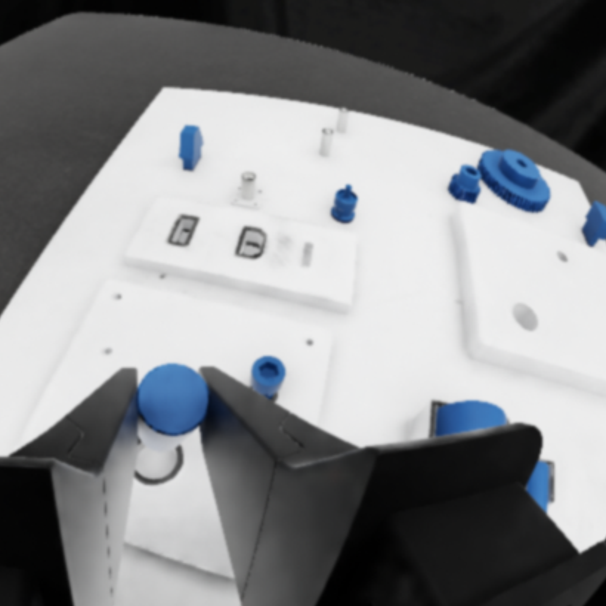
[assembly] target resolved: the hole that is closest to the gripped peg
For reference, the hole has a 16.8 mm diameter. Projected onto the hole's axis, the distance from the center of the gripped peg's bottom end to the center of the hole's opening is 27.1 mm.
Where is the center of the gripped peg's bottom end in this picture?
(161, 427)
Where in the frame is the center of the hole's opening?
(154, 457)
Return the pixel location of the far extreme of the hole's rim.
(149, 437)
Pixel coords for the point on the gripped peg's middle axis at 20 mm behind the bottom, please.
(165, 418)
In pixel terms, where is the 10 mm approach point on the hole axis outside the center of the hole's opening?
(151, 449)
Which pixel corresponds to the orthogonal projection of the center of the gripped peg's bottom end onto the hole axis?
(146, 432)
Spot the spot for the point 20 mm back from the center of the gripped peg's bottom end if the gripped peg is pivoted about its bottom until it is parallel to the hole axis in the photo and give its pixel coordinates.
(155, 401)
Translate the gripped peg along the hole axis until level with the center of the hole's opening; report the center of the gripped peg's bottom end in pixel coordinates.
(168, 453)
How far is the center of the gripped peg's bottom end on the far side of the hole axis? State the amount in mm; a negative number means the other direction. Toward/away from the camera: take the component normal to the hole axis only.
0.1
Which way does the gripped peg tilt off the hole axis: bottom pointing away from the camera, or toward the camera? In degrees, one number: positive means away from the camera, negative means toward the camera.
16.0
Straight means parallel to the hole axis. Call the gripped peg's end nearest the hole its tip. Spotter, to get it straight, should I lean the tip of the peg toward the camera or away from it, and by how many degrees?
Toward the camera, 16.0°
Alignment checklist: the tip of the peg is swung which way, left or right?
left
